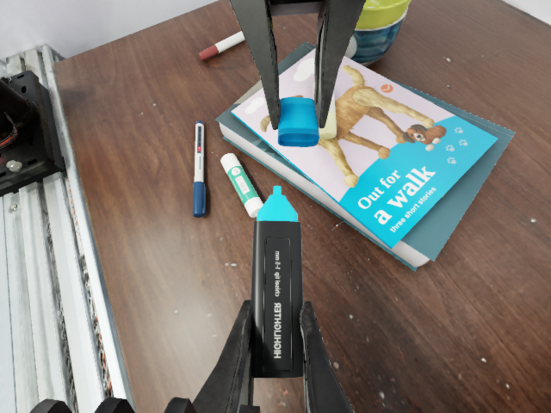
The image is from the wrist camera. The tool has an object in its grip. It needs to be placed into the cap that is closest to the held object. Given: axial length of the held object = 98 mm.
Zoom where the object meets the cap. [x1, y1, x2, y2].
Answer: [200, 110, 350, 260]
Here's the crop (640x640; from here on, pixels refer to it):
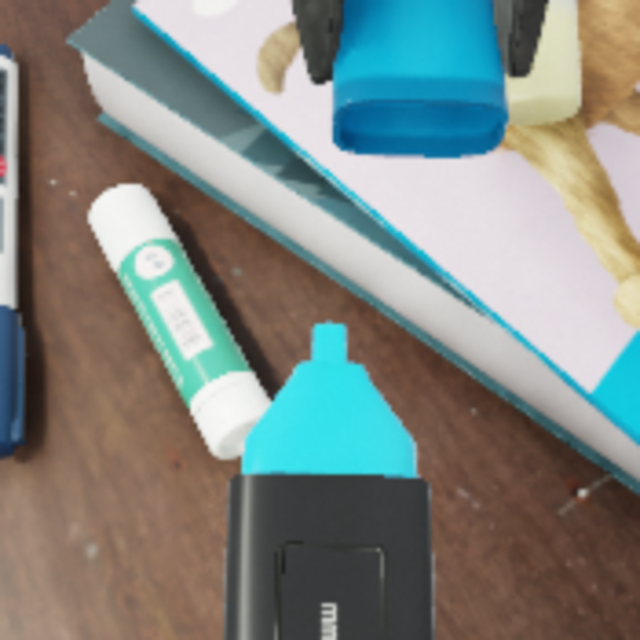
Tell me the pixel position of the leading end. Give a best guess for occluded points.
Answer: [329, 322]
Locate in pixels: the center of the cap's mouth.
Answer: [419, 129]
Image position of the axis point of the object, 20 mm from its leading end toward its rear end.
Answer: [329, 452]
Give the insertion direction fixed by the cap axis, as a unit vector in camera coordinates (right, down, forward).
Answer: [-0.01, -0.91, 0.41]
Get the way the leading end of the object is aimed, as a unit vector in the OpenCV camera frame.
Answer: [0.01, -0.92, 0.40]
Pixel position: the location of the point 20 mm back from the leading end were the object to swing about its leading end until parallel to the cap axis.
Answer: [330, 452]
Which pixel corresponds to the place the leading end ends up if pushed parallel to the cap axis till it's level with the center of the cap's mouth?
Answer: [327, 145]
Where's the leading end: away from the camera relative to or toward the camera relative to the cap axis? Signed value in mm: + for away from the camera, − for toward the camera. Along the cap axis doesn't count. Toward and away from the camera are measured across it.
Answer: 3
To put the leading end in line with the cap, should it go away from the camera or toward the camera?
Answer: toward
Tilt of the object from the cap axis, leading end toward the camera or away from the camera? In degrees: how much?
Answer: toward, 1°
